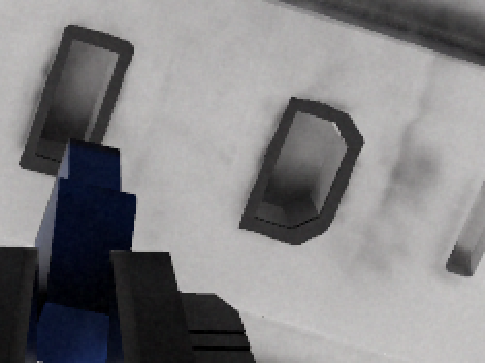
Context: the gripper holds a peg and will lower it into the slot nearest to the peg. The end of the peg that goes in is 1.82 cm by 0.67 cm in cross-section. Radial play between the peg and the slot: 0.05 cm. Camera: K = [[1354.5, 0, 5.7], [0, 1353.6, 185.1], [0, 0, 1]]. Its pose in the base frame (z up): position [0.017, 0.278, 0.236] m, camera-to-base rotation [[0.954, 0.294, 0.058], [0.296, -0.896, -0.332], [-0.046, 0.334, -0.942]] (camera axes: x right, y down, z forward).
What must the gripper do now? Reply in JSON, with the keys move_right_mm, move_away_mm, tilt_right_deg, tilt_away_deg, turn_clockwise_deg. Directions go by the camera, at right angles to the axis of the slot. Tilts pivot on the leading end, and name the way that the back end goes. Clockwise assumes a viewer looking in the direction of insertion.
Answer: {"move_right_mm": 0.2, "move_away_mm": -3.0, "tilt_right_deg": 1, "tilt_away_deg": -19, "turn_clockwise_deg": 3}
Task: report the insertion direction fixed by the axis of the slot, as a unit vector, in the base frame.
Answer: [0.00, 0.00, -1.00]
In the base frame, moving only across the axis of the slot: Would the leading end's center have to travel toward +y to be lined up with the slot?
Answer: yes
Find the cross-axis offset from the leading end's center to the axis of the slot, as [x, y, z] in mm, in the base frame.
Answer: [-0.8, 2.9, 0.0]
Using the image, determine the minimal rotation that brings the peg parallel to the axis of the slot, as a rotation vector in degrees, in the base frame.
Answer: [-19, -5, 0]
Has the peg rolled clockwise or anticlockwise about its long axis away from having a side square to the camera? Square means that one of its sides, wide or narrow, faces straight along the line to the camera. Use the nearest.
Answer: clockwise
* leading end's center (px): (76, 197)
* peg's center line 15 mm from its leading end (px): (74, 275)
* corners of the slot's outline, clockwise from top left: (72, 38), (120, 53), (80, 169), (33, 154)
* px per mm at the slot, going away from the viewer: 6.3
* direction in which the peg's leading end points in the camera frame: [0.05, -0.63, 0.78]
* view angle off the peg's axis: 39°
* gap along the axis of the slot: 3.3 cm
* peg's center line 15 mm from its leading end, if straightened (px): (76, 239)
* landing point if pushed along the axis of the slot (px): (75, 123)
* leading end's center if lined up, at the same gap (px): (77, 175)
